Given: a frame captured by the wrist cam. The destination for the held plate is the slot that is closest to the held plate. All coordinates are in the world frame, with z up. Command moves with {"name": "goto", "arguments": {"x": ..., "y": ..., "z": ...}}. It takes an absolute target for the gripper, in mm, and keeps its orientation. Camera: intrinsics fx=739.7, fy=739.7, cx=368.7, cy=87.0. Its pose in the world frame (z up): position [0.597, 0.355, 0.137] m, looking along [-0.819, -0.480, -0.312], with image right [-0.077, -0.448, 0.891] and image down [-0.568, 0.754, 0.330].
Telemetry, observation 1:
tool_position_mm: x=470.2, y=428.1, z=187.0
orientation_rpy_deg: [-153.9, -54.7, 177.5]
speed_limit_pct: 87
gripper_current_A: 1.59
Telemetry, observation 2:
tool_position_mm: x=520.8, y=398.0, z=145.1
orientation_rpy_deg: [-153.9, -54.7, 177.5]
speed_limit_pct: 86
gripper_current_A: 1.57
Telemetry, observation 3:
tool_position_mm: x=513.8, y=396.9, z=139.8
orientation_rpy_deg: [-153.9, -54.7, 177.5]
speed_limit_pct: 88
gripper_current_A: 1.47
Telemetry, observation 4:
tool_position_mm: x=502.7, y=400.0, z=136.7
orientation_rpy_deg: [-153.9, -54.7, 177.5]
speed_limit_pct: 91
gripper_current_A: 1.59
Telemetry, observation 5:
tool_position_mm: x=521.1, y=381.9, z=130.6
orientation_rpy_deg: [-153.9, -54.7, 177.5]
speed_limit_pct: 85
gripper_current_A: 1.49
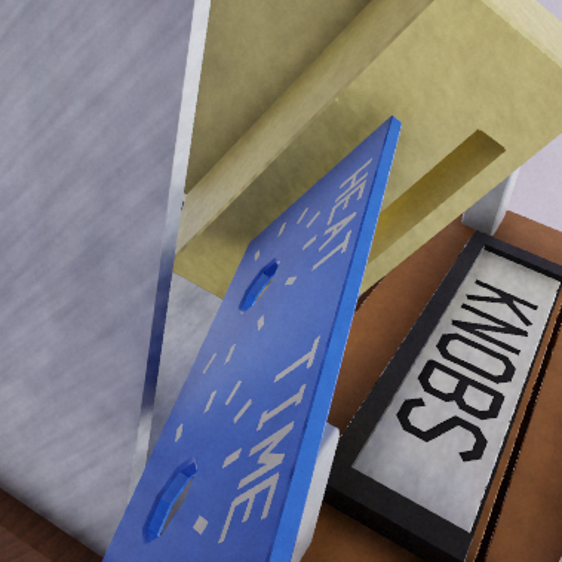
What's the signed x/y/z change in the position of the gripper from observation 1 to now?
x=50.9, y=-46.2, z=-56.4
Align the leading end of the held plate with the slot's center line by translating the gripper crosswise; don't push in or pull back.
{"name": "goto", "arguments": {"x": 509.7, "y": 377.7, "z": 148.8}}
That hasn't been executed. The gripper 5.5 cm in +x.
{"name": "goto", "arguments": {"x": 576.1, "y": 381.9, "z": 130.6}}
